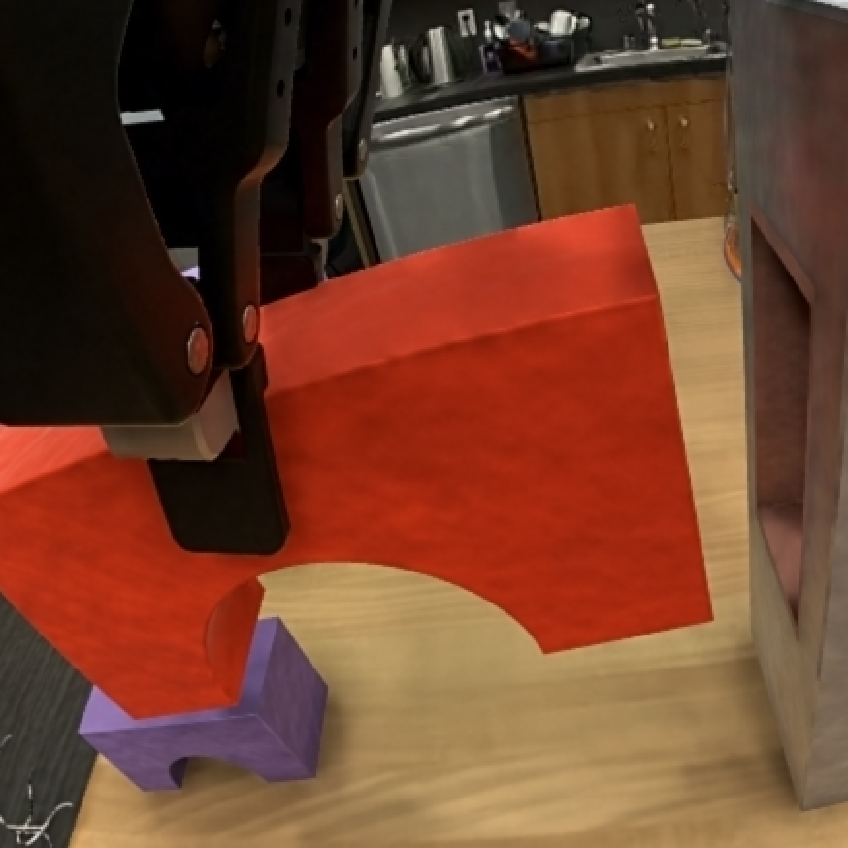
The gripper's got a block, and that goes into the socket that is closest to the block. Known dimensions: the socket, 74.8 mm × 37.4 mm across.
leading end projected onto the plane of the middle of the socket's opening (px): [778, 409]
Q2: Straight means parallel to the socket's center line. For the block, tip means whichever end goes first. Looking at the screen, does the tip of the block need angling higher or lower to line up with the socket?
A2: Lower
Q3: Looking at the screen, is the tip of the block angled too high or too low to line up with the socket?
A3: Too high
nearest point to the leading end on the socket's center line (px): [679, 448]
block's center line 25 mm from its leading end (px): [543, 452]
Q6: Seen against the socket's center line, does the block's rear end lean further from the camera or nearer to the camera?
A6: further
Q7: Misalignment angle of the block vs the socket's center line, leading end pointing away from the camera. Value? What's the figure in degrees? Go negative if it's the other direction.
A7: -2.4
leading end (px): [676, 424]
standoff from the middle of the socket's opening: 19.1 mm
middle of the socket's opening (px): [777, 433]
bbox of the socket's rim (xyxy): [750, 214, 811, 628]
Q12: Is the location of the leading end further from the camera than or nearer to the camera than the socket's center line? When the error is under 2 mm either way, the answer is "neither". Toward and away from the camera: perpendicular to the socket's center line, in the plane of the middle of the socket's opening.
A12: nearer
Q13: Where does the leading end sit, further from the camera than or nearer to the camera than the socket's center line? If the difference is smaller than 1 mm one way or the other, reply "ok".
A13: nearer
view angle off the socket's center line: 78.4°
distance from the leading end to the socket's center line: 6.0 mm
